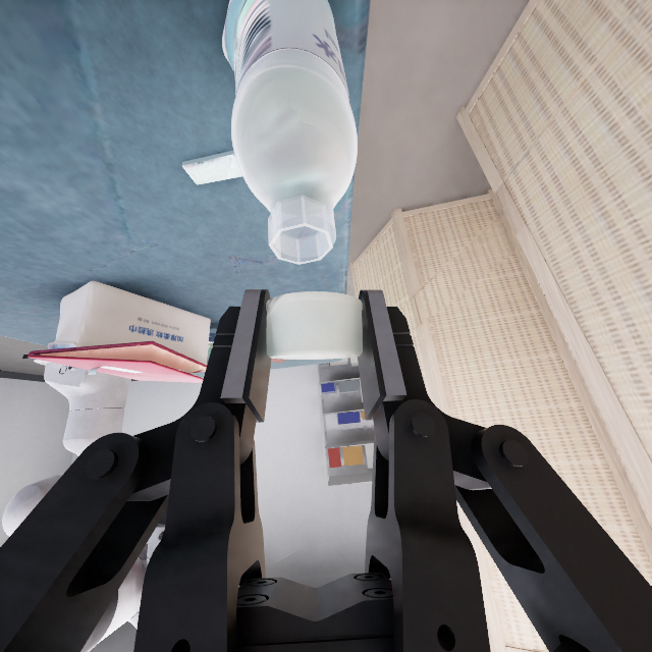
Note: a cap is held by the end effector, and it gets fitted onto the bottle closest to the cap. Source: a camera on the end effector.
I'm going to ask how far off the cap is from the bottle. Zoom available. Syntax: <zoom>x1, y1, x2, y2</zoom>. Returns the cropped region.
<zoom>170, 120, 460, 410</zoom>
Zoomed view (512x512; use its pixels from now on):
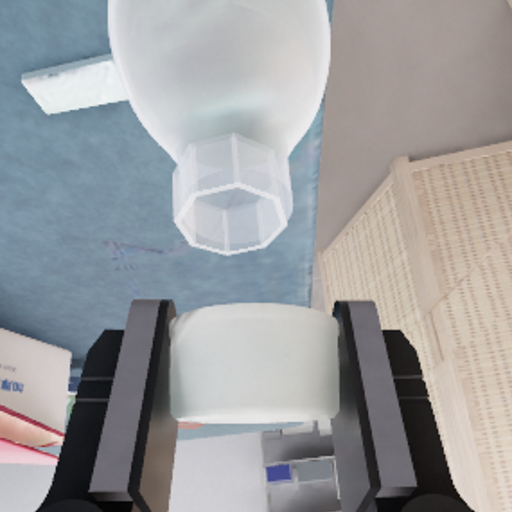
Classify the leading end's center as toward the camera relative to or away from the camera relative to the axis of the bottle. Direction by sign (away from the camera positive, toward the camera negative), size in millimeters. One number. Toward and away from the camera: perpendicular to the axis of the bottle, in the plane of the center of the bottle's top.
-9
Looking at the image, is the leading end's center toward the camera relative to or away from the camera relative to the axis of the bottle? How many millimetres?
9 mm toward
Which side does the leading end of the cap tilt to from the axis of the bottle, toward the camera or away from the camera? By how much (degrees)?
9° toward
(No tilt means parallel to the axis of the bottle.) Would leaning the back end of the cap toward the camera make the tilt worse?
No
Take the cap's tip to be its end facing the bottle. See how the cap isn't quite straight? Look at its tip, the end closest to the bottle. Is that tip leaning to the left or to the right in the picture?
Right
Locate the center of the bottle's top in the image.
(232, 222)
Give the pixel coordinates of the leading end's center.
(254, 328)
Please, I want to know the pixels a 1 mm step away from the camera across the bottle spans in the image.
2.7
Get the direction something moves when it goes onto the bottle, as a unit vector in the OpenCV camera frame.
[-0.10, -0.94, 0.33]
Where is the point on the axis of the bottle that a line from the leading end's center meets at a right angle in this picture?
(242, 347)
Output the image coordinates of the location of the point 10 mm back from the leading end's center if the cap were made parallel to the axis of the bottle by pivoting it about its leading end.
(259, 379)
